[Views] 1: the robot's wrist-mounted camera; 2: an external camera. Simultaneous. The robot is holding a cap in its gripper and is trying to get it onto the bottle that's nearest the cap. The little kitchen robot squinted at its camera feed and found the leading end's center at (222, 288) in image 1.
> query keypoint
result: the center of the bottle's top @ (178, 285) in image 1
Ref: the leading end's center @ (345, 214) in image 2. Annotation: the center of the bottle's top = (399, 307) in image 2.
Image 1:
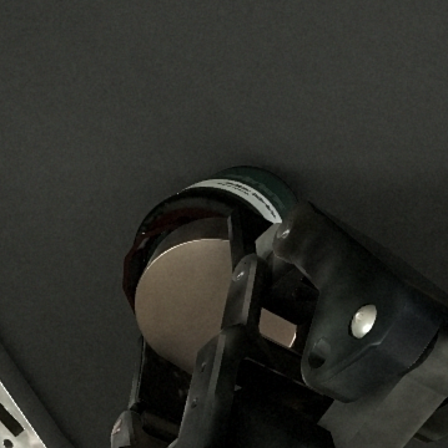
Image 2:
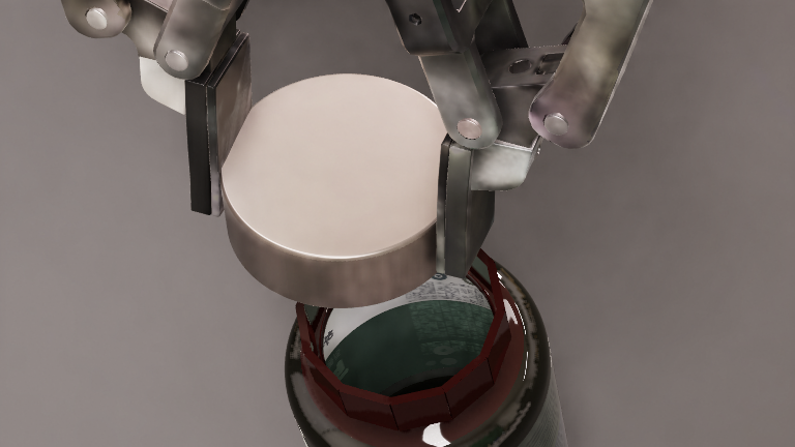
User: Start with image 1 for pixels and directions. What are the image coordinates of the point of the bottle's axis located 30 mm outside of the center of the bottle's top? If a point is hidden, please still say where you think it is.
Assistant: (148, 313)

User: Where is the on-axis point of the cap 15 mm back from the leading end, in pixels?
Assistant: (216, 309)

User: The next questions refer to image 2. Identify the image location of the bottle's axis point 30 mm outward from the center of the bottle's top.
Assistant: (381, 246)

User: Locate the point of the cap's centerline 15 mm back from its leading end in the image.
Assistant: (342, 171)

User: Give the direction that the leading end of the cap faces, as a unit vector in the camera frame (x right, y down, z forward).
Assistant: [0.03, 0.63, 0.77]

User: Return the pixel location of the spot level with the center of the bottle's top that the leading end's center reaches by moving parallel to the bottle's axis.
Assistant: (353, 239)

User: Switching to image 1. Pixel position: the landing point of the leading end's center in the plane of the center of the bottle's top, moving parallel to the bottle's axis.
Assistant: (231, 278)

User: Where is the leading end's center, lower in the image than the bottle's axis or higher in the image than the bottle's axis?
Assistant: Higher

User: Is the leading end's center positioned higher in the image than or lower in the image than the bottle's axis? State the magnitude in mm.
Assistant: Higher, 5 mm

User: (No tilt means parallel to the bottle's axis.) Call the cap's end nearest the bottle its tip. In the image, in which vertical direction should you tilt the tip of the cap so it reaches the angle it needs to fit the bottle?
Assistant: Down

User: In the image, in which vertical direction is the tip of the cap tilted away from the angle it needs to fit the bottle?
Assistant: Up

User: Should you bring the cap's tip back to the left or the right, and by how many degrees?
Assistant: The right, 9°

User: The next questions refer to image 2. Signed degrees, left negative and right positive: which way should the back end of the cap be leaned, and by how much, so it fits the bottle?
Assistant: -9°
